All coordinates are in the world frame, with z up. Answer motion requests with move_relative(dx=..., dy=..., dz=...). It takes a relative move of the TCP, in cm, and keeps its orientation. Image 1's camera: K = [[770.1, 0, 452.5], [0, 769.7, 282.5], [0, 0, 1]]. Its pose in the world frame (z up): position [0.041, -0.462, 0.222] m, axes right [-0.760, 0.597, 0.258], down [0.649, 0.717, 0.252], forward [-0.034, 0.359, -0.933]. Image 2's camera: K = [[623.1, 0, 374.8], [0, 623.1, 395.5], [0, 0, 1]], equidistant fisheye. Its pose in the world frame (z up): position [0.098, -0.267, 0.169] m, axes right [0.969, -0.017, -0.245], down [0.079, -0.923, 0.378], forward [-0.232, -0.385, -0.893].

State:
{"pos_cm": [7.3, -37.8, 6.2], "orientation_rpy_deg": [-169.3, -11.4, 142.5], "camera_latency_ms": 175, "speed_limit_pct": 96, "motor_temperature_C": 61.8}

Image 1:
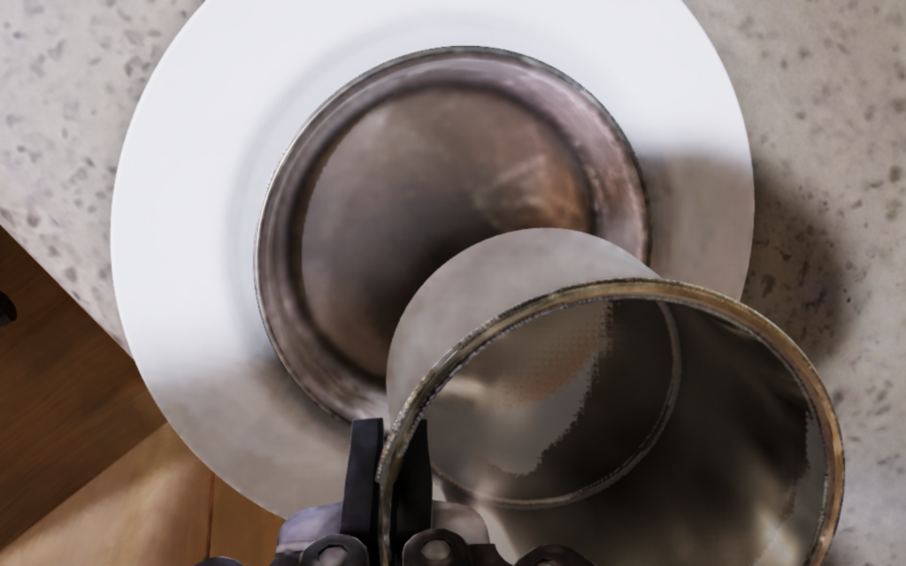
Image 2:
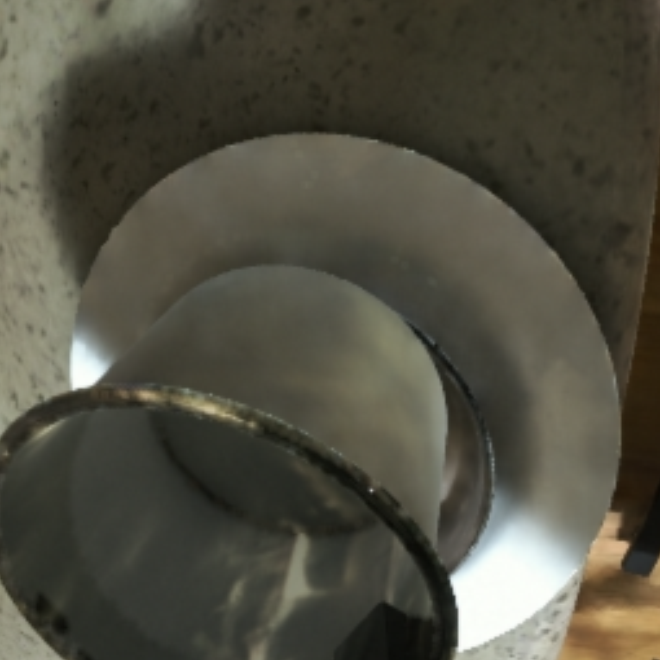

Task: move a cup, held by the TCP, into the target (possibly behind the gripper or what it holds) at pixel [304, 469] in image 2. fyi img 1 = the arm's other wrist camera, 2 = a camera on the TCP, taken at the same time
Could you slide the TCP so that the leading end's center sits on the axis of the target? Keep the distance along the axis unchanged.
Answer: move_relative(dx=-0.7, dy=-3.3, dz=0.0)
